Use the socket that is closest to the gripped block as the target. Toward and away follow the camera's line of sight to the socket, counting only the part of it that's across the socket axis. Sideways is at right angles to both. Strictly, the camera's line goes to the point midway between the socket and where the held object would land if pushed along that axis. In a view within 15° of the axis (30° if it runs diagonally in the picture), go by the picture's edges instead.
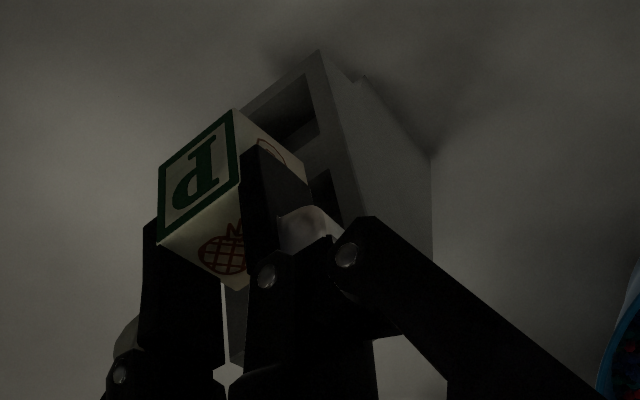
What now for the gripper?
Move the gripped block 3 mm nearer to the camera. Then guide it straight in.
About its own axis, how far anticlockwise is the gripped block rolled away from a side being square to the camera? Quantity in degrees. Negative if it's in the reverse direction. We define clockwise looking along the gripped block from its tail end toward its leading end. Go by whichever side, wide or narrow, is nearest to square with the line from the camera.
-33
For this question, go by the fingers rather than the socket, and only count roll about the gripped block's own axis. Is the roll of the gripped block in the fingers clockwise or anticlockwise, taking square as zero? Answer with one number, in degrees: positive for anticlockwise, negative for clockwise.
0
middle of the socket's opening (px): (292, 238)
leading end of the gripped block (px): (272, 226)
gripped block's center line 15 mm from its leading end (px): (234, 201)
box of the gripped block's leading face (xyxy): [231, 163, 320, 293]
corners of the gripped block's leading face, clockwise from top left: (231, 216), (304, 163), (320, 238), (238, 293)
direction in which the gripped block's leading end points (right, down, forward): [0.62, 0.48, 0.62]
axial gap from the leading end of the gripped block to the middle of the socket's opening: 6 mm
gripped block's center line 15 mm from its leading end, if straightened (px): (235, 200)
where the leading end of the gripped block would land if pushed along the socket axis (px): (286, 236)
